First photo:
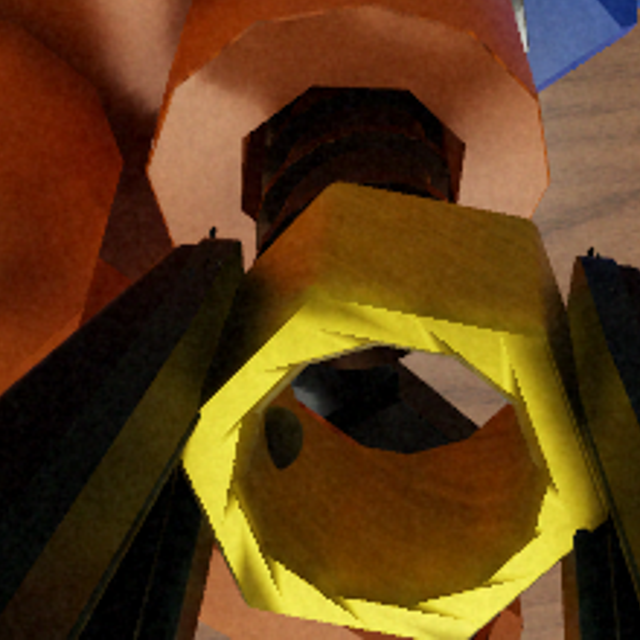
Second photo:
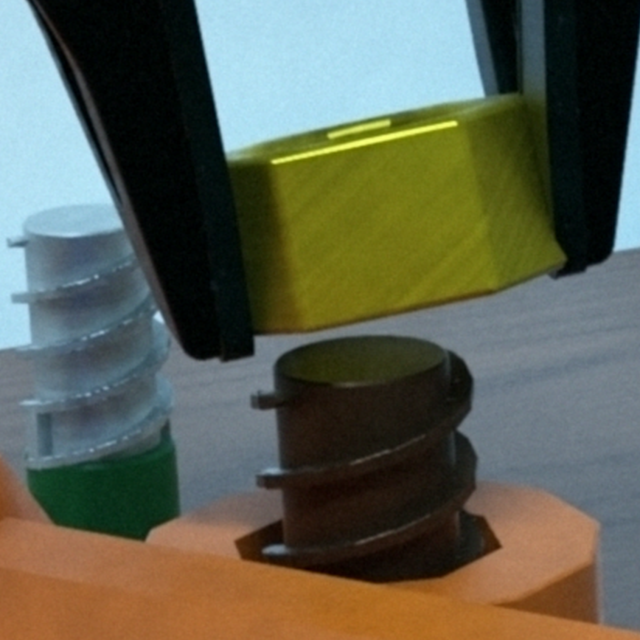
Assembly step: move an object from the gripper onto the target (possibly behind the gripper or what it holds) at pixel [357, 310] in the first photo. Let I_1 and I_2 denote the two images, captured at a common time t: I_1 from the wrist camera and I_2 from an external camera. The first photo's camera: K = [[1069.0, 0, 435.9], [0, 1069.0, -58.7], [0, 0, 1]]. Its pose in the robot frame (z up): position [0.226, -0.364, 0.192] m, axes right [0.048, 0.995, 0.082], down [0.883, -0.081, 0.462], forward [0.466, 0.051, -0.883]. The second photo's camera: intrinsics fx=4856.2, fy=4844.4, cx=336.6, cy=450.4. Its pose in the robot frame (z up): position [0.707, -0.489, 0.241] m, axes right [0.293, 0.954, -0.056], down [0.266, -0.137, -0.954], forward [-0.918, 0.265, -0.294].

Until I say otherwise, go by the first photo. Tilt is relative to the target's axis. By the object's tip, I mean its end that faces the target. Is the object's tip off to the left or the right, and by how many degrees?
The right, 6°

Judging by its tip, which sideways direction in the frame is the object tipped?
Right

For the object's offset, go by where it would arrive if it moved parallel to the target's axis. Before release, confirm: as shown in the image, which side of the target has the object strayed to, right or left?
Right

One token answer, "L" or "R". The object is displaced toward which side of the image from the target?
R

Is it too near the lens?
Yes

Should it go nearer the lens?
No

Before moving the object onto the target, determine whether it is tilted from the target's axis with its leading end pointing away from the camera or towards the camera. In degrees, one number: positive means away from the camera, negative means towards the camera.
+12

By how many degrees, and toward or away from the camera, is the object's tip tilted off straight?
12 degrees, away from the camera.
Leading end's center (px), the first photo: (401, 343)
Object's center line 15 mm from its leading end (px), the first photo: (390, 469)
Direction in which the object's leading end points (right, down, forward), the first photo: [0.02, -0.27, 0.96]
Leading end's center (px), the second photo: (396, 300)
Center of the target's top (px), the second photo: (360, 357)
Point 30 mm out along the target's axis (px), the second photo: (342, 33)
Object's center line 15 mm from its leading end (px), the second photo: (362, 138)
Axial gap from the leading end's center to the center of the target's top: 5 mm
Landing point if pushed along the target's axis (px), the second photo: (399, 351)
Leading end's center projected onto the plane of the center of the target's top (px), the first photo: (398, 303)

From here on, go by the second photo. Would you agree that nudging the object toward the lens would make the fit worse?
No

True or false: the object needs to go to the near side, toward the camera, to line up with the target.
True

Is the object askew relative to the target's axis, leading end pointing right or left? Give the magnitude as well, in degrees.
Right, 9°

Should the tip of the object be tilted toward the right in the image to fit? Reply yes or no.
no
